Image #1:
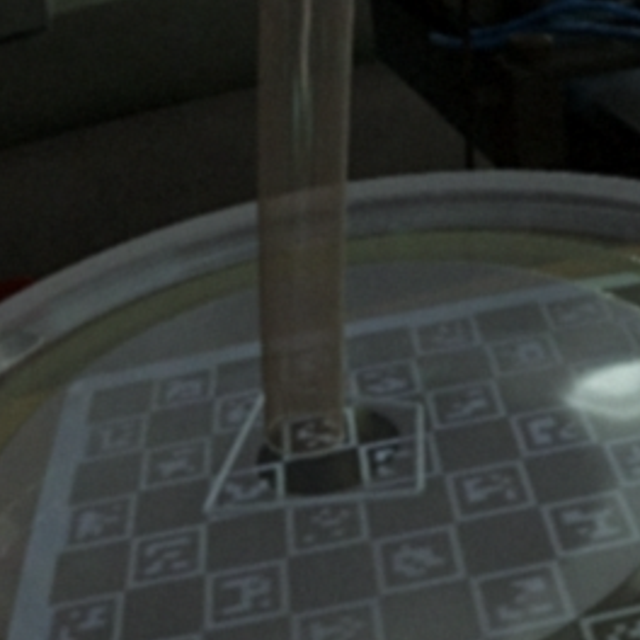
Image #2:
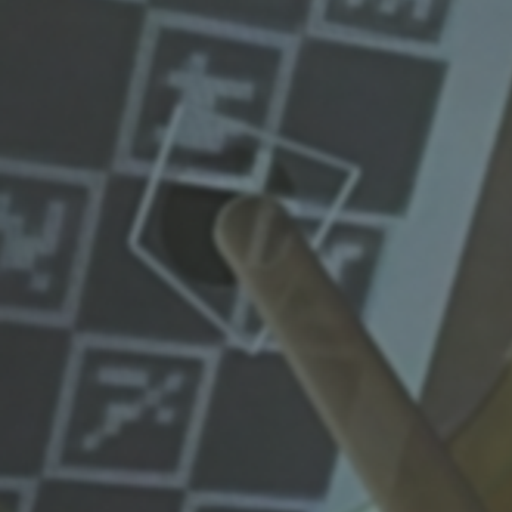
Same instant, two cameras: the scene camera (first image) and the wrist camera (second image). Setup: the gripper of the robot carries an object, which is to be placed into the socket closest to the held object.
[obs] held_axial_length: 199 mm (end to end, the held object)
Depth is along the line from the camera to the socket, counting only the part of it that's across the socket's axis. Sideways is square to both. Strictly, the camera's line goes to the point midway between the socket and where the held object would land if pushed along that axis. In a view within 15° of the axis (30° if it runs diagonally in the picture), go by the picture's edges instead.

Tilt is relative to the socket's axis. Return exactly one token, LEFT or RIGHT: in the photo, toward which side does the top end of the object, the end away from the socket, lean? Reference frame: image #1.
RIGHT
